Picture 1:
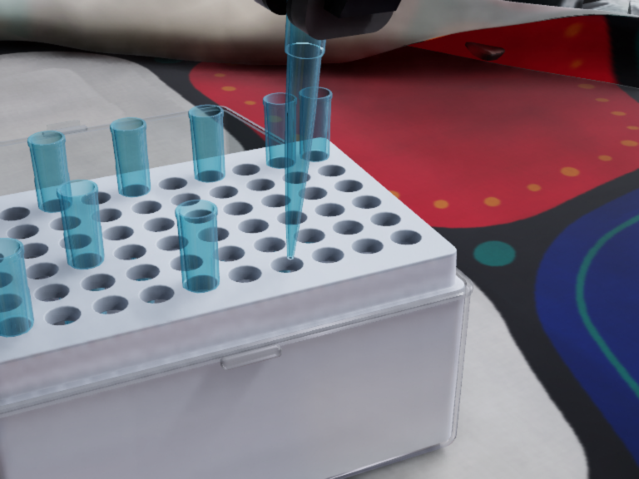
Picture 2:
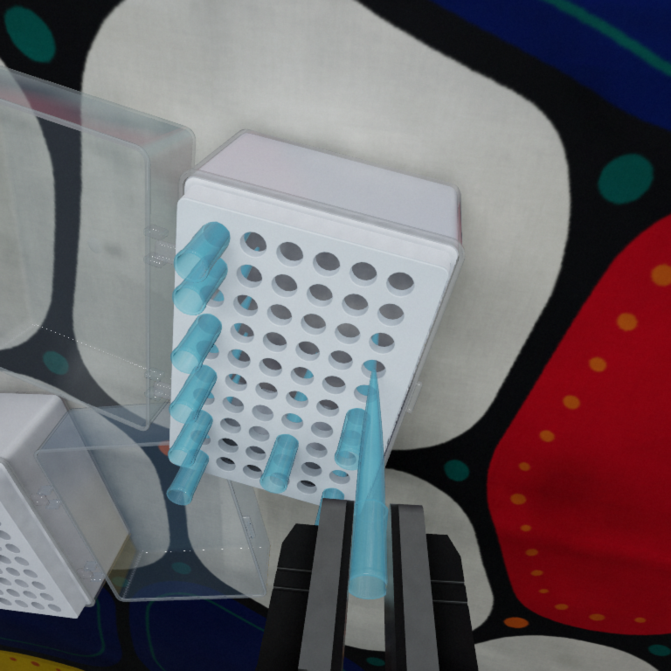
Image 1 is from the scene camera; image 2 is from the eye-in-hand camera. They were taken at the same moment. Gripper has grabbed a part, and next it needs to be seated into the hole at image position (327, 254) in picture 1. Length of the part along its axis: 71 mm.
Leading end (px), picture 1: [290, 257]
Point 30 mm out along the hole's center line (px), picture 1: [327, 138]
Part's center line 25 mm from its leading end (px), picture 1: [296, 164]
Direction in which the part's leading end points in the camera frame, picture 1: [-0.07, 0.83, 0.55]
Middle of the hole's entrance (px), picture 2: [381, 343]
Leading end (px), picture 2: [374, 371]
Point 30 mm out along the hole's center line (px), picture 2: [367, 411]
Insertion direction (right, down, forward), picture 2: [0.18, -0.57, 0.80]
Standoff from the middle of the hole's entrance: 2 mm
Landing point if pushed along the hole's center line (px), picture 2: [374, 368]
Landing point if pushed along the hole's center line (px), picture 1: [290, 263]

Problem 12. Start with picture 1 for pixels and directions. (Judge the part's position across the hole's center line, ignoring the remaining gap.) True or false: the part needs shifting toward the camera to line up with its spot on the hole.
False

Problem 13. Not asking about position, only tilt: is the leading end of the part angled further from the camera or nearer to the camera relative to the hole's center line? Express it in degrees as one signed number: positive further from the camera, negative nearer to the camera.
5

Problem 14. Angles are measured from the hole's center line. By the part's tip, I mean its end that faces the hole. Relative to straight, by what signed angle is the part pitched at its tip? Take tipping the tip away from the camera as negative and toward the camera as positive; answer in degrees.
-5°

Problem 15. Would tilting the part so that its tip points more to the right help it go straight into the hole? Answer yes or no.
yes

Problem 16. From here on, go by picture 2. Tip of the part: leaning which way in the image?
Left

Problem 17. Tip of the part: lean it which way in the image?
Right

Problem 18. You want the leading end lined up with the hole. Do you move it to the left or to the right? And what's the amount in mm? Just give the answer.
1 mm right
